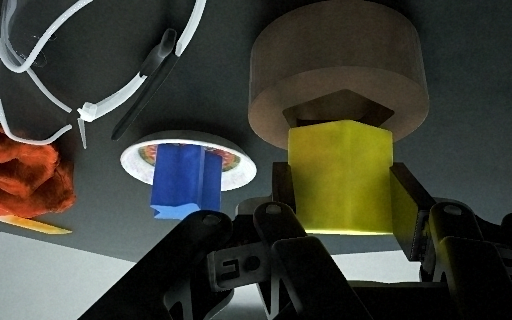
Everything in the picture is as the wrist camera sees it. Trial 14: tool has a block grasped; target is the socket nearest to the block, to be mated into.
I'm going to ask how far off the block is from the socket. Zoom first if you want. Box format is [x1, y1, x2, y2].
[240, 80, 480, 320]
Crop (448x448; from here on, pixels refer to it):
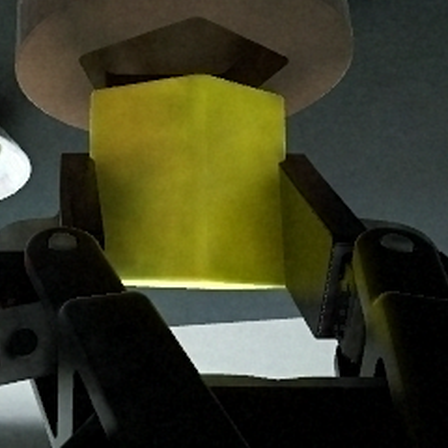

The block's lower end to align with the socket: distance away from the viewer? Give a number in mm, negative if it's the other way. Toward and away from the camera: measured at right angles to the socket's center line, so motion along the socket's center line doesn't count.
2.4

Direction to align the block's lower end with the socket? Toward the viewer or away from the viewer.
Away

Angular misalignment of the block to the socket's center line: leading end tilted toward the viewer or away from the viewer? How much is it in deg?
Toward, 12°

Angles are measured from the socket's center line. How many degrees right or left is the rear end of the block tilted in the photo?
3° left.

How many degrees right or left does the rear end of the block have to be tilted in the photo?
3° right.
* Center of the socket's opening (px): (178, 75)
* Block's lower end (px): (182, 101)
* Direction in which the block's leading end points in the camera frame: [0.04, -0.98, 0.20]
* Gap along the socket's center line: 7.8 mm
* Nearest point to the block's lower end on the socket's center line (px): (180, 106)
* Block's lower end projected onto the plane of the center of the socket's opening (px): (180, 69)
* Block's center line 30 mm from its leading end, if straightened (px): (189, 233)
